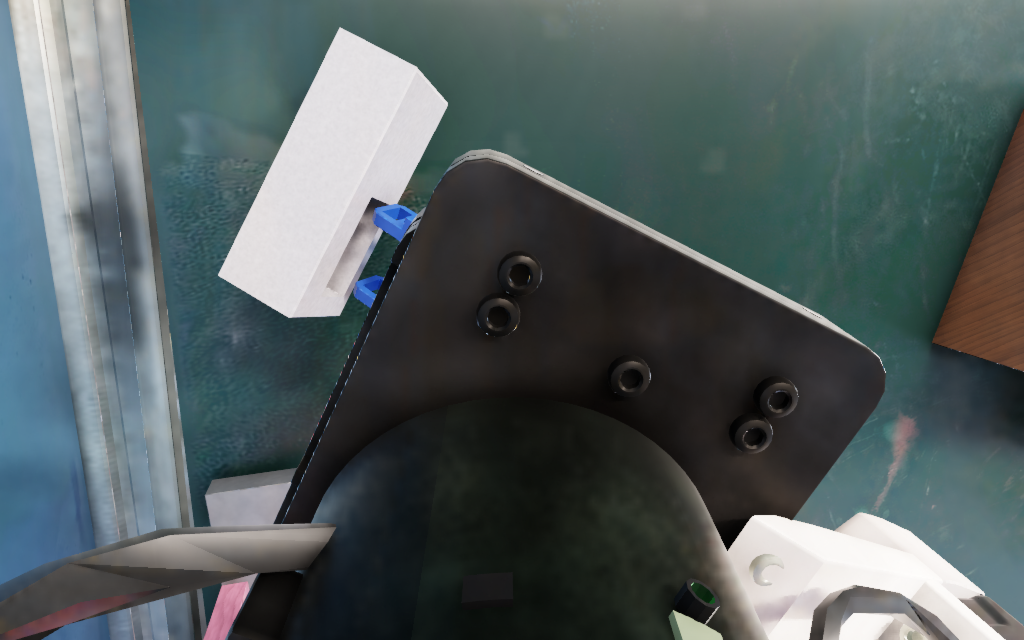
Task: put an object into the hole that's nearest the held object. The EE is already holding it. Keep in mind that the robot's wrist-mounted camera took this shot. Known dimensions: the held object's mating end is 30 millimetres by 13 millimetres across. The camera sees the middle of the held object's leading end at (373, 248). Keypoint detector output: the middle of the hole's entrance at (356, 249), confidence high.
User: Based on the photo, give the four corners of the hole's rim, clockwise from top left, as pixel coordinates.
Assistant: (371, 197), (390, 205), (343, 297), (320, 296)
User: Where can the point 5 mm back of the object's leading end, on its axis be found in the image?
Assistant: (385, 256)
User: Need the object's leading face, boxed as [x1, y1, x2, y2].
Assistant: [350, 202, 397, 292]
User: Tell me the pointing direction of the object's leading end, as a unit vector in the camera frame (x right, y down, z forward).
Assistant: [-0.79, -0.52, 0.32]
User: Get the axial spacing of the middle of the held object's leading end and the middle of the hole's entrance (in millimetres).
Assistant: 1.9 mm
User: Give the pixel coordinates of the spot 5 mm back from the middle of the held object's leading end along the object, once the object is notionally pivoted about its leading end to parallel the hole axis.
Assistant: (387, 256)
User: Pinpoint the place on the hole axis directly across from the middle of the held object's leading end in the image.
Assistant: (362, 252)
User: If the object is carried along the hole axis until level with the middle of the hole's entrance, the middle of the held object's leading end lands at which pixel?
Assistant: (368, 245)
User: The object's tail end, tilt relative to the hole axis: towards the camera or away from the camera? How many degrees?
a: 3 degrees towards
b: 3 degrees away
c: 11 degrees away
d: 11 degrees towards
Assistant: d
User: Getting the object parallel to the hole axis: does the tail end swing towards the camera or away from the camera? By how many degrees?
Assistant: Away, 11 degrees
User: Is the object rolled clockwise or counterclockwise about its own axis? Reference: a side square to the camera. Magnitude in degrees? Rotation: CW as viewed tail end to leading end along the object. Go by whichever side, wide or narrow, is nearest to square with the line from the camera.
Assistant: Counterclockwise, 33 degrees
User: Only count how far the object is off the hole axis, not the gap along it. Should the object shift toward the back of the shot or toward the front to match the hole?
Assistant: Toward the front
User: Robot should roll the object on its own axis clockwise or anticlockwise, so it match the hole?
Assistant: clockwise
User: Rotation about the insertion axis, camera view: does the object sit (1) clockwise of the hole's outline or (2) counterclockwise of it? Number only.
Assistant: 2
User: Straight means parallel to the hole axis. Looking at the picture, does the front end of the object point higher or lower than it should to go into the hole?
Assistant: higher
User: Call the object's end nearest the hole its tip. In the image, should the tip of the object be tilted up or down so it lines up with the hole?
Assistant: down
